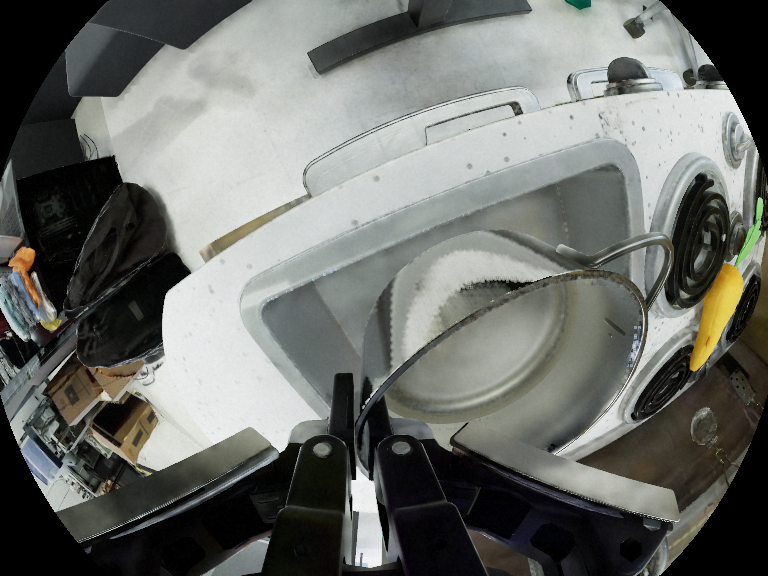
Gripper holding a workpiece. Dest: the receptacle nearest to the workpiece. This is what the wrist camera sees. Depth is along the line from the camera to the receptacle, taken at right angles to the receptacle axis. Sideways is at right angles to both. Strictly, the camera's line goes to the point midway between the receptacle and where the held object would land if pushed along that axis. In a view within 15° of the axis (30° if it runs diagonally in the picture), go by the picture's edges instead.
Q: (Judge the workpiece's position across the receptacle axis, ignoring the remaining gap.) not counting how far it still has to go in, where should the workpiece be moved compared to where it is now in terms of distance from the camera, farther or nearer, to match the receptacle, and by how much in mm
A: farther, 20.1 mm

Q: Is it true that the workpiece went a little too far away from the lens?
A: No

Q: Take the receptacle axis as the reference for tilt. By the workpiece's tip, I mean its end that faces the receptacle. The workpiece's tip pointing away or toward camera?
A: toward

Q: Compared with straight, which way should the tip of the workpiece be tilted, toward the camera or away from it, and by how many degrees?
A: Away from the camera, 4°

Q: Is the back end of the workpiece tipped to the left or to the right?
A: right
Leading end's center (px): (472, 333)
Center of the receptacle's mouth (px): (485, 348)
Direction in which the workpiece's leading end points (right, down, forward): [-0.10, -0.46, 0.88]
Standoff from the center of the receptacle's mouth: 6.6 mm
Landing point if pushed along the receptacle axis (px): (469, 326)
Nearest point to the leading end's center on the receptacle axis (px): (488, 355)
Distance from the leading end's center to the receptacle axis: 20.3 mm
